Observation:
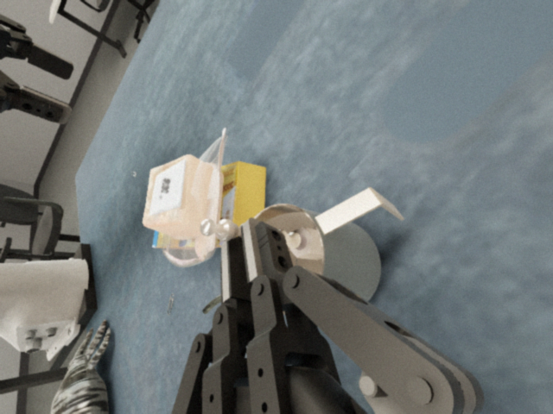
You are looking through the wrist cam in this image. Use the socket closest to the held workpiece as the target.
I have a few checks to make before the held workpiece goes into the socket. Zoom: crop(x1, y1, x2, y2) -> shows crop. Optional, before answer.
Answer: crop(240, 180, 340, 280)
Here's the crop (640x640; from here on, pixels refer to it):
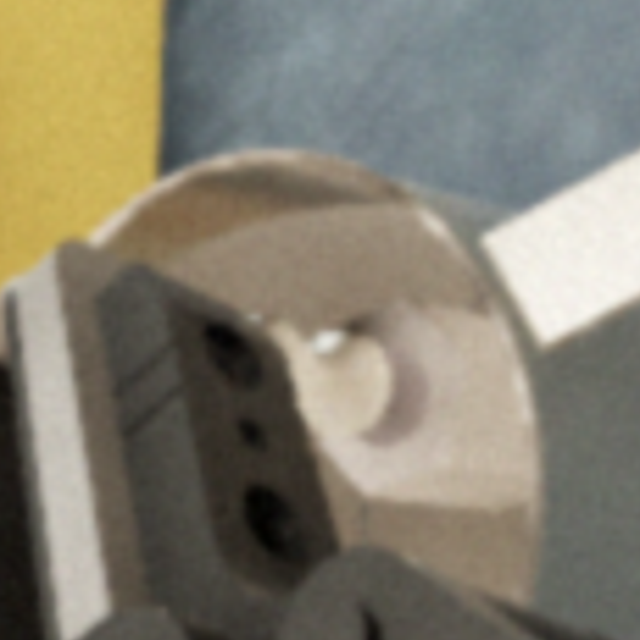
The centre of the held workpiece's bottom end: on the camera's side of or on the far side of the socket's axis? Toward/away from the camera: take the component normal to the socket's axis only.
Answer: Camera's side
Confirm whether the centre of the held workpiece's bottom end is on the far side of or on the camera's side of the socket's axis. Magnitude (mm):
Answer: 4.1 mm to the camera's side
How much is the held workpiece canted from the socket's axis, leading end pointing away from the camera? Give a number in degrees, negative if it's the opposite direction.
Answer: 2
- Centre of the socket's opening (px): [384, 395]
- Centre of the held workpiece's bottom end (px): [351, 384]
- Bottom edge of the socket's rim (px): [375, 447]
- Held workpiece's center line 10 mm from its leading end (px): [299, 376]
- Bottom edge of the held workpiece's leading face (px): [342, 435]
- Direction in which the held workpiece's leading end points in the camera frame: [0.61, 0.18, 0.77]
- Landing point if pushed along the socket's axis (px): [413, 396]
